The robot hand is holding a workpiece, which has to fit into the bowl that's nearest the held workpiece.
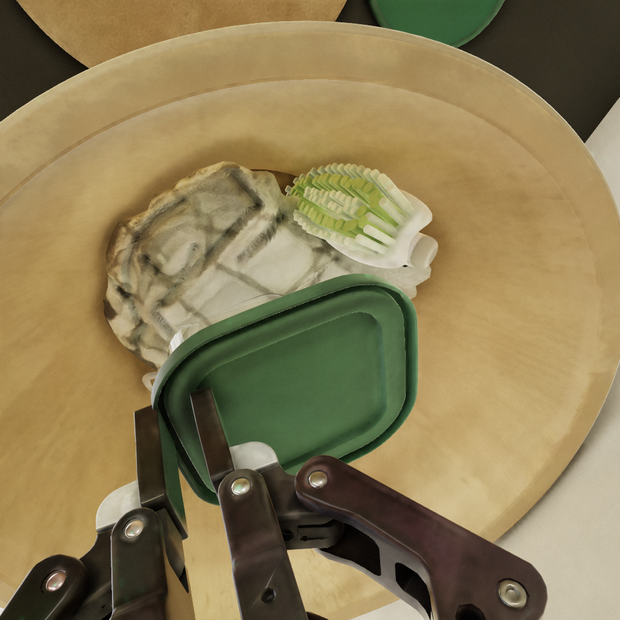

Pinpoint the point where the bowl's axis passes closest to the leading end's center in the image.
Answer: (315, 455)
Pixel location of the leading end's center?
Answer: (297, 395)
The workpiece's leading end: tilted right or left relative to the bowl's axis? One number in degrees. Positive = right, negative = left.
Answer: -8
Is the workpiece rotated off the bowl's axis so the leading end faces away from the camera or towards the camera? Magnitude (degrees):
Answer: 9° towards
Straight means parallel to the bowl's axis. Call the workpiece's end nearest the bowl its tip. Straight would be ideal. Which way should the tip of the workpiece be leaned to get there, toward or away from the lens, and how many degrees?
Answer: Away from the lens, 9°
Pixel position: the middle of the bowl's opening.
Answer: (308, 432)
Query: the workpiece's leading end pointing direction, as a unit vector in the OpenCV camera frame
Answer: [-0.39, -0.57, 0.72]
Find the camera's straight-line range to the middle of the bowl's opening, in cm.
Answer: 22.4 cm
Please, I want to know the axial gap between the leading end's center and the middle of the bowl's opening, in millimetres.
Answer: 13.3
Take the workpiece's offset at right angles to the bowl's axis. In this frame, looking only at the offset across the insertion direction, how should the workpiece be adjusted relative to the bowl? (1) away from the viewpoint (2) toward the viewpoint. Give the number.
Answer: 1
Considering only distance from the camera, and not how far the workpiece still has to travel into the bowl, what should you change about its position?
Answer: Move it farther from the camera
